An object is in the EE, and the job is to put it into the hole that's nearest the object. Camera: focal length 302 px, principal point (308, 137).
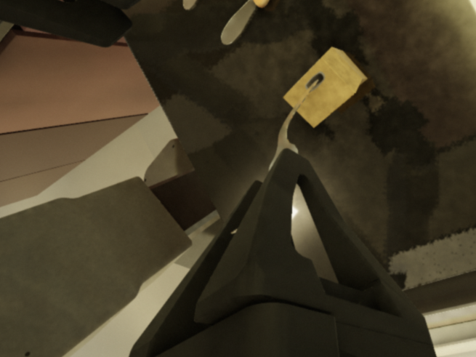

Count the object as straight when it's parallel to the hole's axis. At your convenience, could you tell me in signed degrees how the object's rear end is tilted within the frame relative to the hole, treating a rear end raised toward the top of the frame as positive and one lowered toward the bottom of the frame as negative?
+4.4°

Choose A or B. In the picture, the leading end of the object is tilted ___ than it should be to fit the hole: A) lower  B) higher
A

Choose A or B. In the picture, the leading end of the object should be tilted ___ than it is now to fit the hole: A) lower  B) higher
B

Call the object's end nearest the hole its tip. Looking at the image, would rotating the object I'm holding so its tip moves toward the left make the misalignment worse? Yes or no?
Yes

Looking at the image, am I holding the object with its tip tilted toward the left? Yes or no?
Yes

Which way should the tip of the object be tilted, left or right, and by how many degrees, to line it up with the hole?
Right, 7.1 degrees
